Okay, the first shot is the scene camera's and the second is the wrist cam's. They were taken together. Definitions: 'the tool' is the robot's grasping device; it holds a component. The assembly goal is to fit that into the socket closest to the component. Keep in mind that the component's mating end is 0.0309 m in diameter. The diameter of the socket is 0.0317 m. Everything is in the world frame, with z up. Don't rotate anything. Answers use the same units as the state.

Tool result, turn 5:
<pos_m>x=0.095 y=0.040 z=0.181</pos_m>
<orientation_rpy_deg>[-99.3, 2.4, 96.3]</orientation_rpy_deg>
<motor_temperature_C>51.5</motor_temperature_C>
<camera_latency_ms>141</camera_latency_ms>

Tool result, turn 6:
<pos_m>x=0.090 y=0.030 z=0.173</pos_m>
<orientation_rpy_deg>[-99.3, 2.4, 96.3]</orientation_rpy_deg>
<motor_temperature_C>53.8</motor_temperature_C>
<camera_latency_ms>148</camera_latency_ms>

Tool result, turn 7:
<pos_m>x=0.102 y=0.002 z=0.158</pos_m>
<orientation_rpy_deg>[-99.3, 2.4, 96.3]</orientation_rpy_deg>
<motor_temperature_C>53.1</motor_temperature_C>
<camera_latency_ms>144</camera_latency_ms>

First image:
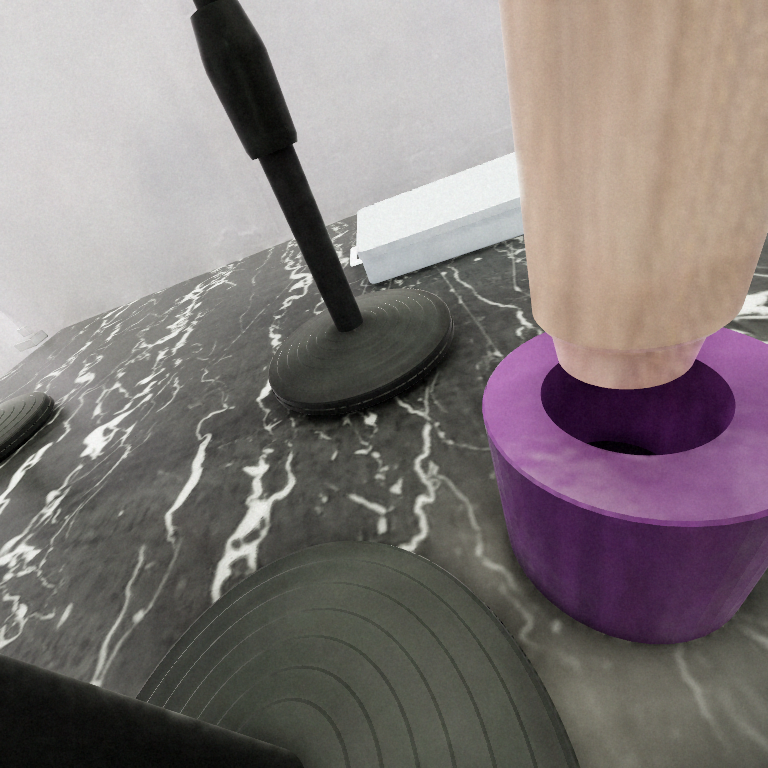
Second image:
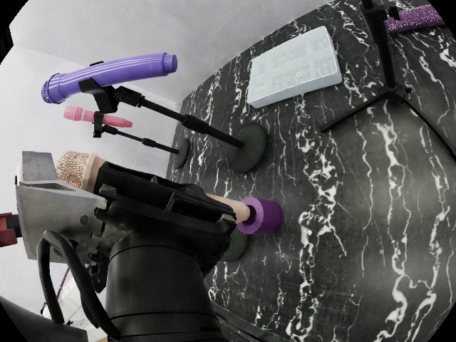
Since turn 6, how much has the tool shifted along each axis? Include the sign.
x=0.012 y=-0.028 z=-0.015
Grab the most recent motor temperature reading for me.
53.1 C
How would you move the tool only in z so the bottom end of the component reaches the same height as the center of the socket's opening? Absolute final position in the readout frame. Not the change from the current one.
x=0.102 y=0.002 z=0.151
